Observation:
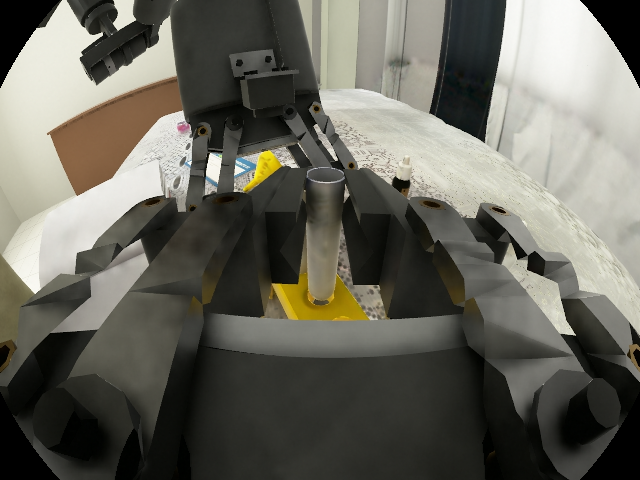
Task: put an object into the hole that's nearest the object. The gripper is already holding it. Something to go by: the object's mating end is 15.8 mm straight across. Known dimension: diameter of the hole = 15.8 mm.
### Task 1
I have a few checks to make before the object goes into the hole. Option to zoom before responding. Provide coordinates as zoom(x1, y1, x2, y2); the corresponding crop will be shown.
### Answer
zoom(260, 210, 380, 330)
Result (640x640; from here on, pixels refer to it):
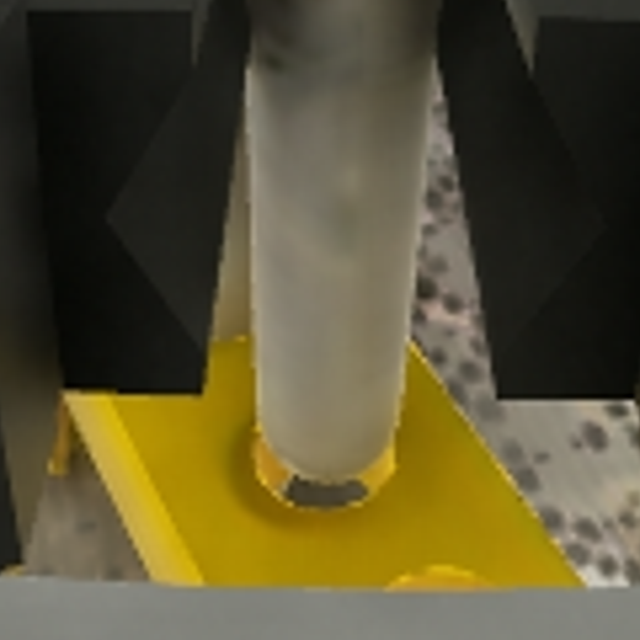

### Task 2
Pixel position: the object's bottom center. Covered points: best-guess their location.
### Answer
(327, 444)

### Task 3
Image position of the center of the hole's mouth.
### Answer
(324, 447)

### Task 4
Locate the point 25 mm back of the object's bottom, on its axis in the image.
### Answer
(333, 287)

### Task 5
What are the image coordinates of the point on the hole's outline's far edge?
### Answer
(325, 391)

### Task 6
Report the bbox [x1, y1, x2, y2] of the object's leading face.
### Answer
[269, 400, 385, 490]

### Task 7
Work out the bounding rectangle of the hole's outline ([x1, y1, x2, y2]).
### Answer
[255, 392, 393, 507]

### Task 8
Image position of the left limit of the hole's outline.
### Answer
(254, 445)

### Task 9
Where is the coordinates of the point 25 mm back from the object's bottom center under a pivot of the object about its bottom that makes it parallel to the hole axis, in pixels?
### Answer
(331, 306)

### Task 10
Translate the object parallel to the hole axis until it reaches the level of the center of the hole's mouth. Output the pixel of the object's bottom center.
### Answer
(327, 451)

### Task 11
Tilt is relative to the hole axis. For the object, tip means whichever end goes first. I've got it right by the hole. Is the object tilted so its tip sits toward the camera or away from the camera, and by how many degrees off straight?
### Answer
Tip toward the camera, 6°

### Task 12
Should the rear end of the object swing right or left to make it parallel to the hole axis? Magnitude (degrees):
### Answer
0°

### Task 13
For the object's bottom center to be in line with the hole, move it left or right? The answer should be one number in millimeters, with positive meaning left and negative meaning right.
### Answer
0

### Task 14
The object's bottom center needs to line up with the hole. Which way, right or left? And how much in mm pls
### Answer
0 mm
